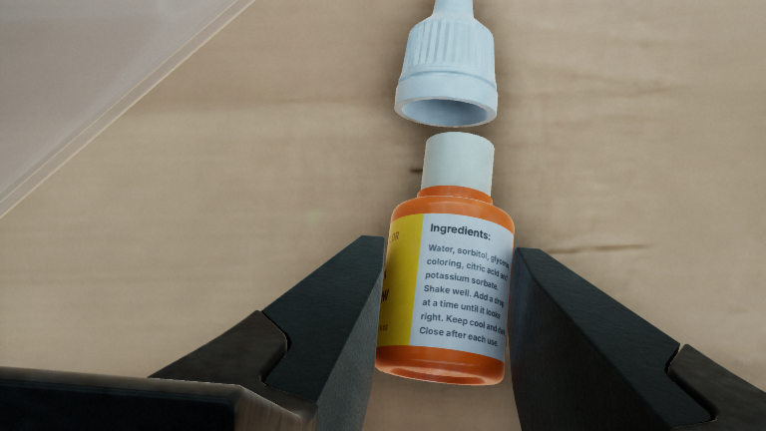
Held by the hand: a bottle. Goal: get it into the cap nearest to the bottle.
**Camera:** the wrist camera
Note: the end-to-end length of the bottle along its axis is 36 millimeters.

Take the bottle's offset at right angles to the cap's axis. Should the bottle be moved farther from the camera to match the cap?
Yes
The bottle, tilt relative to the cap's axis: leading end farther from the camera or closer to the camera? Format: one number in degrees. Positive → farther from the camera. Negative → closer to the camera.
9
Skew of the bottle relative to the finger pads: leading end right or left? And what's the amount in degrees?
Right, 3°
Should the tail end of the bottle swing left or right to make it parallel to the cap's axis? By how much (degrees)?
Right, 1°
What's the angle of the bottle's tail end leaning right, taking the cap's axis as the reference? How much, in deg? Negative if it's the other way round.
-1
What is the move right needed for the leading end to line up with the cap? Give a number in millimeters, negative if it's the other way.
-2.8
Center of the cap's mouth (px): (445, 113)
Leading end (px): (459, 146)
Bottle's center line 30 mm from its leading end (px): (441, 334)
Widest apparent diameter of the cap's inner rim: 86 px
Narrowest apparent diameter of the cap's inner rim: 26 px
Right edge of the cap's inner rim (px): (488, 115)
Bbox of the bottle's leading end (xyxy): [425, 131, 494, 160]
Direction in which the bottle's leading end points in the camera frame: [0.12, -0.94, 0.31]
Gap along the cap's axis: 7.1 mm
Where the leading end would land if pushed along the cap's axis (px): (463, 103)
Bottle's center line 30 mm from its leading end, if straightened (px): (445, 338)
